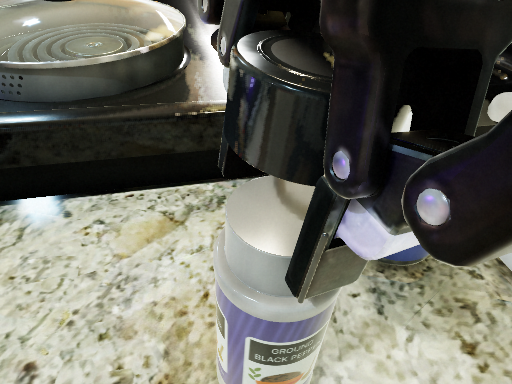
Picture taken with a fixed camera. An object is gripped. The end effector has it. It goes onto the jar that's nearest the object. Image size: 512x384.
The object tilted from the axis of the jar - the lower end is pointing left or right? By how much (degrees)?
4.1° left
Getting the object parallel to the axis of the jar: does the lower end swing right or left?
Right
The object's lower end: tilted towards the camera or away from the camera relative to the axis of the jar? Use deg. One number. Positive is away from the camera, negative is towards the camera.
-0.9
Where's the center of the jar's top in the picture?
(286, 210)
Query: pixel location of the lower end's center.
(306, 136)
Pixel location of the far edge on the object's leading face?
(310, 103)
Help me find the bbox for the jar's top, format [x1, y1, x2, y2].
[226, 174, 347, 256]
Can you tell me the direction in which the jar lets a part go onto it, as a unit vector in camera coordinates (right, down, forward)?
[-0.06, 0.78, 0.63]
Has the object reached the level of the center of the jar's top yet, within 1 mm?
No
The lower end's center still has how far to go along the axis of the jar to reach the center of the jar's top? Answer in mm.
27.1 mm
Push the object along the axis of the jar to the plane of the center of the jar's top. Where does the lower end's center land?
(294, 210)
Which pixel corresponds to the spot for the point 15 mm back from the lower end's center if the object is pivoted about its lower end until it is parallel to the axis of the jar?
(314, 83)
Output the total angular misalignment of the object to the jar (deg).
4.2
